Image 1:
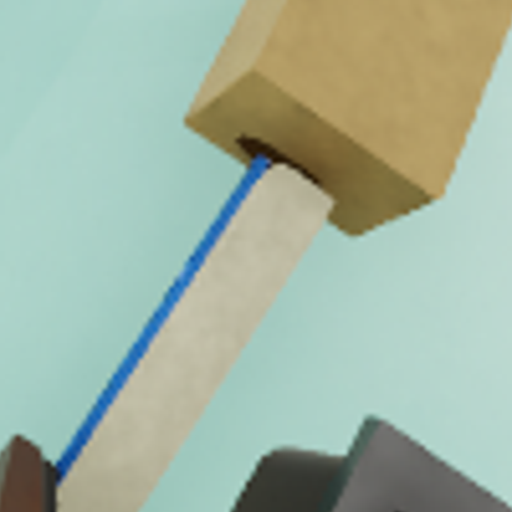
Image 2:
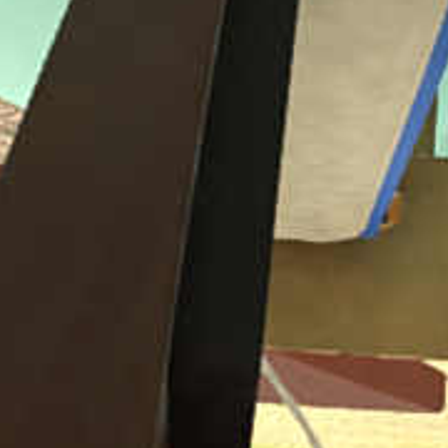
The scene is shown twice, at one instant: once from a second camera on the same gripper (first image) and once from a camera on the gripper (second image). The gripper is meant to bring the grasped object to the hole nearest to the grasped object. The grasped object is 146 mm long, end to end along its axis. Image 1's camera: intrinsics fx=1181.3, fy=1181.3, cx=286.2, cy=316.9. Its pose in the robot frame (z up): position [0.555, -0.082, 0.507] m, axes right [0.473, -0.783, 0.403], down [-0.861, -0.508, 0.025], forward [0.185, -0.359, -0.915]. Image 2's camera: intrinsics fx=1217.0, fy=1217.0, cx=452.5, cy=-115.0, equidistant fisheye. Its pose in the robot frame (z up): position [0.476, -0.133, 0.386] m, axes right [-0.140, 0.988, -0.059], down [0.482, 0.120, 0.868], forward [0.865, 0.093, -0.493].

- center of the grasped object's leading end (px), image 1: (298, 176)
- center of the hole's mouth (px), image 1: (281, 166)
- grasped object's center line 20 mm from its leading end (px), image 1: (220, 296)
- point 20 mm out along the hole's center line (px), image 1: (225, 284)
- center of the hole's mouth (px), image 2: (334, 203)
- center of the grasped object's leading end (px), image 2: (313, 226)
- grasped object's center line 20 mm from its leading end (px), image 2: (330, 161)
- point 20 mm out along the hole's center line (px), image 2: (341, 199)
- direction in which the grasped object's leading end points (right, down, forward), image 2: [-0.18, 0.55, 0.82]
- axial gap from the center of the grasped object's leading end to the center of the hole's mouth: 1.3 mm
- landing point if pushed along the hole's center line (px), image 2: (313, 226)
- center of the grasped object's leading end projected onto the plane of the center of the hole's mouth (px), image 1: (302, 168)
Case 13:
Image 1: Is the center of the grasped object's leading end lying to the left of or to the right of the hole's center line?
right
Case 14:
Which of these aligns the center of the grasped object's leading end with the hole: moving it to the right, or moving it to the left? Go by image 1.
left
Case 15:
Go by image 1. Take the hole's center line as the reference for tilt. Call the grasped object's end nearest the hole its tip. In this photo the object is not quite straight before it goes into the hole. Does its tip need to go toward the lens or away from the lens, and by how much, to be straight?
Away from the lens, 16°
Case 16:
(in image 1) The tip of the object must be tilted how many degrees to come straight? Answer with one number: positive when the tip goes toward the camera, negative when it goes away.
-16°
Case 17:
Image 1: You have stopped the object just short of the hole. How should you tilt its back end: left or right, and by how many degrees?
Right, 8°
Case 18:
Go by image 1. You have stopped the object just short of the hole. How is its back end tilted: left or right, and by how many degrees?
Left, 8°
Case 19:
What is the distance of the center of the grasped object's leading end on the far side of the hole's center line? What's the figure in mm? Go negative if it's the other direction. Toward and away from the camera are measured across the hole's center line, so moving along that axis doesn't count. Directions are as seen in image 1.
-1.9
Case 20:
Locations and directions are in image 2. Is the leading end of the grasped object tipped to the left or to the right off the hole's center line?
left
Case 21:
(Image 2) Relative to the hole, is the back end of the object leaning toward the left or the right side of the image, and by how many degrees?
Toward the right side, 4 degrees
